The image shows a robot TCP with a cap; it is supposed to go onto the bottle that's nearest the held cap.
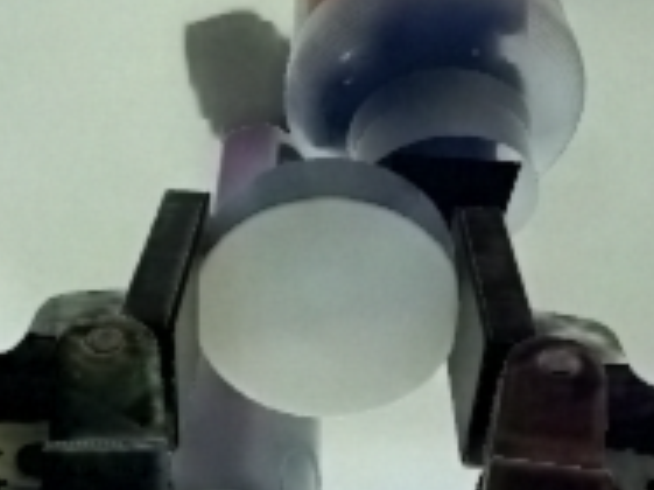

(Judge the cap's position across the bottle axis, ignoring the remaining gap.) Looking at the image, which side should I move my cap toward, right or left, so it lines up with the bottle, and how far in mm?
Right, 19.5 mm
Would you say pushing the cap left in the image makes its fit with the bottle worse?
Yes
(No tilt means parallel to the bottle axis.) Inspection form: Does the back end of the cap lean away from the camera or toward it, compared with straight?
The back end leans 20.6° toward the camera.
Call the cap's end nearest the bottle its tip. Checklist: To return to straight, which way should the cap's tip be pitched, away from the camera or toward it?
The tip should be pitched 20.6° toward the camera.
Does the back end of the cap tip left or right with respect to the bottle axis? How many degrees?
right, 1.8°
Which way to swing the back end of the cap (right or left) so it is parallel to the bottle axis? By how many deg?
left, 1.8°
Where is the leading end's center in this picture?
(327, 272)
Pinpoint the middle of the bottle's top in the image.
(447, 202)
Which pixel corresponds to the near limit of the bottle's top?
(448, 134)
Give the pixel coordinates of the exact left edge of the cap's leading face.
(201, 277)
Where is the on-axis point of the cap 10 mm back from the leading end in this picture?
(327, 308)
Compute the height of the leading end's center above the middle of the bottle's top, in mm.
15.2 mm
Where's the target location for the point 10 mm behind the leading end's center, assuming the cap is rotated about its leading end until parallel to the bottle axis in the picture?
(326, 325)
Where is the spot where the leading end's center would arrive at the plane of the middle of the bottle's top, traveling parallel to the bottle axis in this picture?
(329, 199)
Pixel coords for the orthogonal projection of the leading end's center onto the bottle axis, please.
(454, 274)
